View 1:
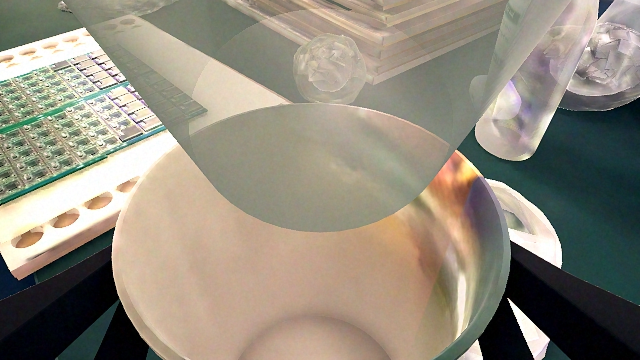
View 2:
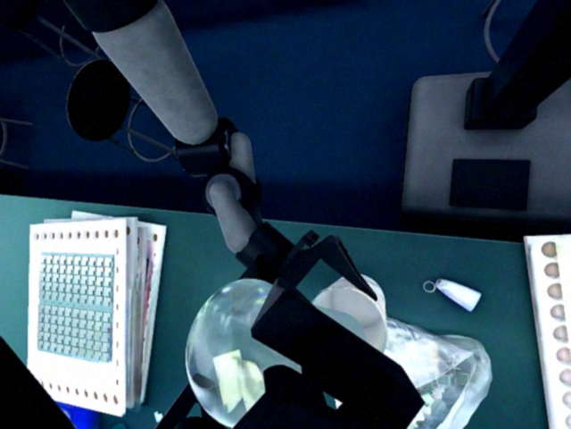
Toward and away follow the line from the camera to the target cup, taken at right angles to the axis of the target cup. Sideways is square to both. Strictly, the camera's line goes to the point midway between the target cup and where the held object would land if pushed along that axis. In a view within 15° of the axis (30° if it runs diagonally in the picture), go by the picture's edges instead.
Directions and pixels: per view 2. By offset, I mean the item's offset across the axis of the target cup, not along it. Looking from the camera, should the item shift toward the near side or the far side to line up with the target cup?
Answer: Near side

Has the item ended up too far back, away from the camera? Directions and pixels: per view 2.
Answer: Yes

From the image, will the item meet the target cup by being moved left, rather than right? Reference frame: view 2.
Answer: Yes

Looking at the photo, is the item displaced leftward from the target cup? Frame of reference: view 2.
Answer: No

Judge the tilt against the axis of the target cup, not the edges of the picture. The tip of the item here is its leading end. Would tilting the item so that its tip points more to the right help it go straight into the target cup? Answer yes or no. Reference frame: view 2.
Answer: no

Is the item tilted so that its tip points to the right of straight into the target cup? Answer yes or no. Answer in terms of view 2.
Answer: yes

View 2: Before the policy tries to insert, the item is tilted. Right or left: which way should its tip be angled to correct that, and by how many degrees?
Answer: Left, 22 degrees

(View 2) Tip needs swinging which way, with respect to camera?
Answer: Toward the camera.

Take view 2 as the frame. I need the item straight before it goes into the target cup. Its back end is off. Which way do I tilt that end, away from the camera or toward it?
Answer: Away from the camera.

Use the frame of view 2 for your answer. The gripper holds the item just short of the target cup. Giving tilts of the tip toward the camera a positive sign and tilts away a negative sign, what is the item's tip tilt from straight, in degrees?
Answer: -7°
